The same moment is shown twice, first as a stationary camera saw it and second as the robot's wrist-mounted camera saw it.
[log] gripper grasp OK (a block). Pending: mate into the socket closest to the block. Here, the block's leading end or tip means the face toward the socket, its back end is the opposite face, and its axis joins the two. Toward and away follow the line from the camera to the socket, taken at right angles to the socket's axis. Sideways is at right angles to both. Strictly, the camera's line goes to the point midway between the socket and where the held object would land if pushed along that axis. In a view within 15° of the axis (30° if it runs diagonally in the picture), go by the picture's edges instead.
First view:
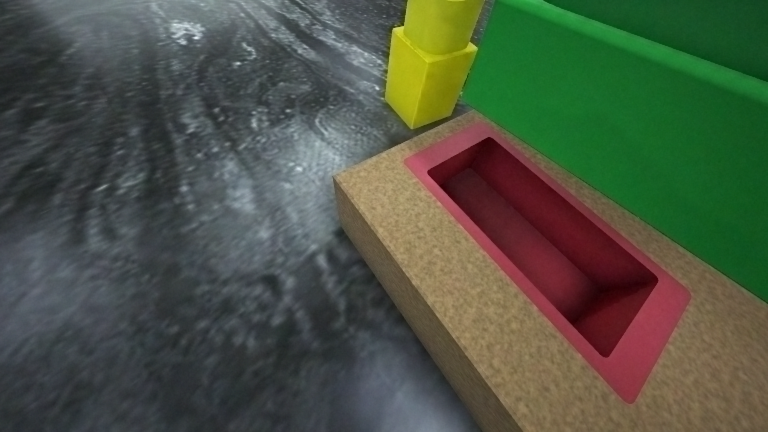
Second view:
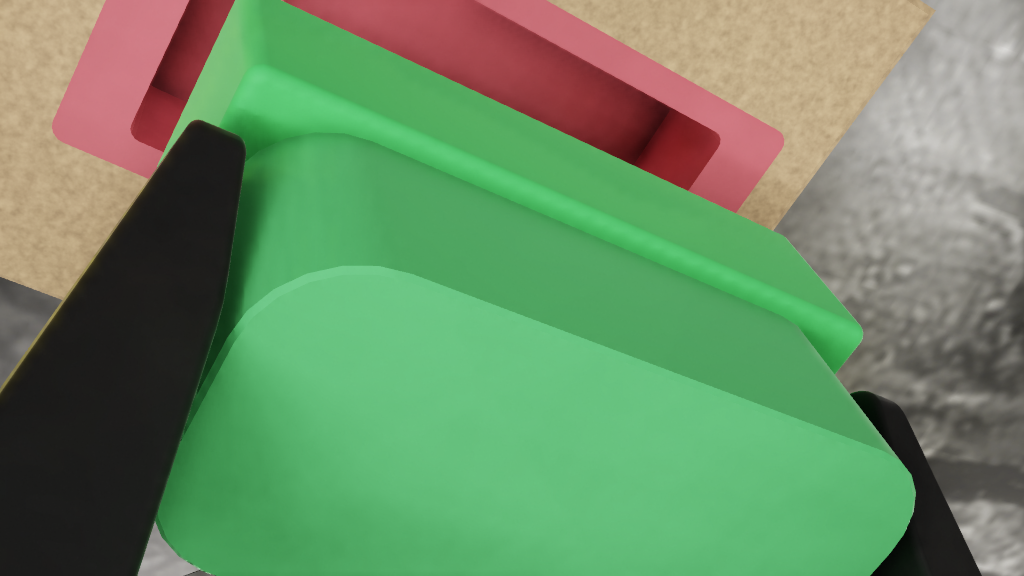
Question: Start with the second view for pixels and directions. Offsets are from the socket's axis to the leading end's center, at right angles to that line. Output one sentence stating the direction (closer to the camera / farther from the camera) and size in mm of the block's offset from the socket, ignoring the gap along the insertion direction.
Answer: The block is 2 mm farther from the camera.

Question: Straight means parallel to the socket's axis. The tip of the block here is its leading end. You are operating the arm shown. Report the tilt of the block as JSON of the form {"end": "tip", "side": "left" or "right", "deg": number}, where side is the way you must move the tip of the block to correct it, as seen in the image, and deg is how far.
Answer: {"end": "tip", "side": "right", "deg": 3}

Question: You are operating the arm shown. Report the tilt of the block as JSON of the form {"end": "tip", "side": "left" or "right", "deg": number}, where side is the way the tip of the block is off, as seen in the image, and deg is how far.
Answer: {"end": "tip", "side": "left", "deg": 3}

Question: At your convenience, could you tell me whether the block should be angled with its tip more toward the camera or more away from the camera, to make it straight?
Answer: Away
